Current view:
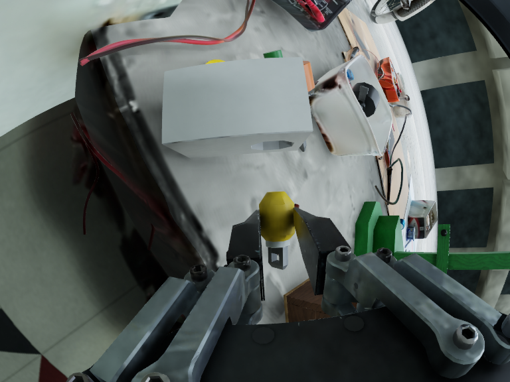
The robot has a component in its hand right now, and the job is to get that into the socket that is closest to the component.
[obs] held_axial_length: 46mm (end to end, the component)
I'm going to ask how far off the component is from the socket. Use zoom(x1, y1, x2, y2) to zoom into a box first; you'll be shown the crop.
zoom(130, 90, 360, 320)
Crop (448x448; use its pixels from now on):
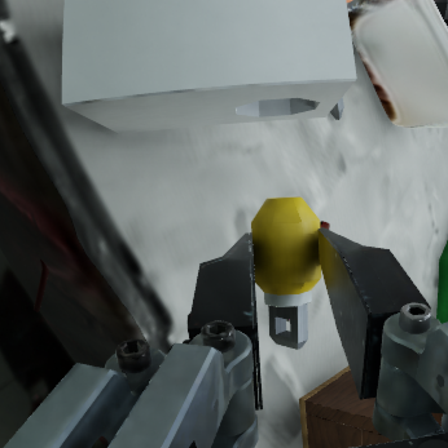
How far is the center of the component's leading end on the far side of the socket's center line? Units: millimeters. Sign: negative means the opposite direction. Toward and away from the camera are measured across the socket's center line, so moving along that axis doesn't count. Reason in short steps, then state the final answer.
Leading end at [283, 197], socket at [277, 108]
Gap along the axis ≈ 27.4 mm
Pushed straight in, it lands at [276, 106]
Its miss has a component of 1.5 px towards the camera
Scale that way ≈ 0.66 px/mm
Offset = 1.5 / 0.66 = 2.3 mm
Answer: -2.3
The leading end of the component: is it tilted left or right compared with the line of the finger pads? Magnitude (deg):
1 deg right
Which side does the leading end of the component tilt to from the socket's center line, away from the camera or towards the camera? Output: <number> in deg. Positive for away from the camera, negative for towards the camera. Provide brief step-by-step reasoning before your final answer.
If it were straight, the component would be seen about 90° from end-on
It's seen about 91° from end-on
Its back end leans 91 - 90 = 1° away from the camera, so its leading end points towards the camera
Answer: -1
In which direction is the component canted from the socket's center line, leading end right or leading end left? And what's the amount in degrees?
2 deg right
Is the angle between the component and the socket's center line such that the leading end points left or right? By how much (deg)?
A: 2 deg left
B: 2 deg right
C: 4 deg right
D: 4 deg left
B
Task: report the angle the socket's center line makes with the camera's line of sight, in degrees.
78
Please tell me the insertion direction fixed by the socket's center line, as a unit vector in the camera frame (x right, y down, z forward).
[-0.07, -1.00, 0.01]
